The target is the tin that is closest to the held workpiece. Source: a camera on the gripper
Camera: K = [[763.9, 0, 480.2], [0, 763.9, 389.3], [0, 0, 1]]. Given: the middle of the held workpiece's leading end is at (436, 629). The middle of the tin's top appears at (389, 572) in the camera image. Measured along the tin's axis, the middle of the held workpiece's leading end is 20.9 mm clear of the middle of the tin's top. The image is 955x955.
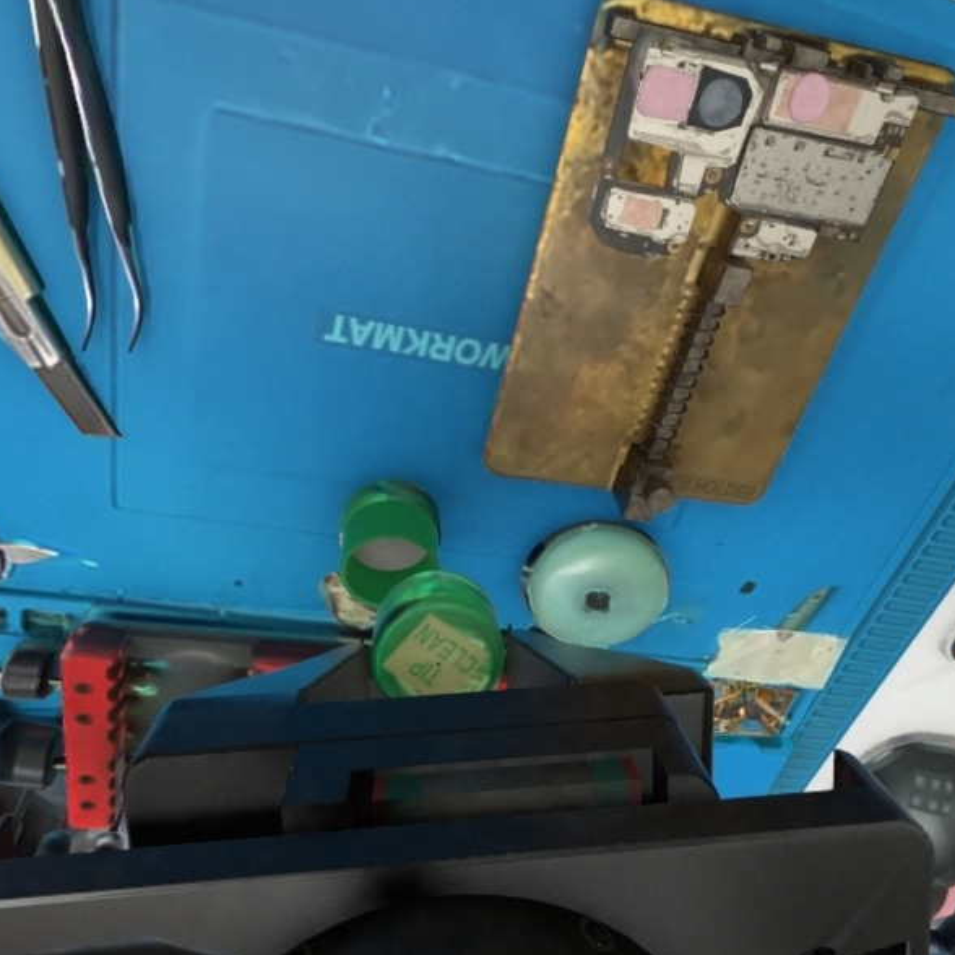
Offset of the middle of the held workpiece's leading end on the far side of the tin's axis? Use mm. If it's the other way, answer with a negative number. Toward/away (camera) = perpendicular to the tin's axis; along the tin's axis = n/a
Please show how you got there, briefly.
Leading end at (436, 629), tin at (389, 572)
Gap along the axis ≈ 20.9 mm
Pushed straight on, it lands at (433, 569)
Its miss has a component of 1.7 px closer to the camera
Scale that way ≈ 2.84 px/mm
Offset = 1.7 / 2.84 = 0.6 mm
Final answer: -0.6
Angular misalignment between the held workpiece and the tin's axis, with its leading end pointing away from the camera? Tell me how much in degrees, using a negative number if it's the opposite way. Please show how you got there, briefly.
If it were straight, the held workpiece would be seen about 47° from end-on
It's seen about 25° from end-on
Its back end leans 47 - 25 = 22° closer to the camera, so its leading end points farther from the camera
Final answer: 22
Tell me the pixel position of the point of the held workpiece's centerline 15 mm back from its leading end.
(438, 659)
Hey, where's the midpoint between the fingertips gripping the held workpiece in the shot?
(437, 662)
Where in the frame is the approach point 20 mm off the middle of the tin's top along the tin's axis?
(388, 630)
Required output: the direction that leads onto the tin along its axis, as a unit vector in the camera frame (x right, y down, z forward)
[-0.09, -0.50, 0.86]
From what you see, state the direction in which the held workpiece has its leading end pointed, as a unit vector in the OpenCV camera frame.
[-0.08, -0.13, 0.99]
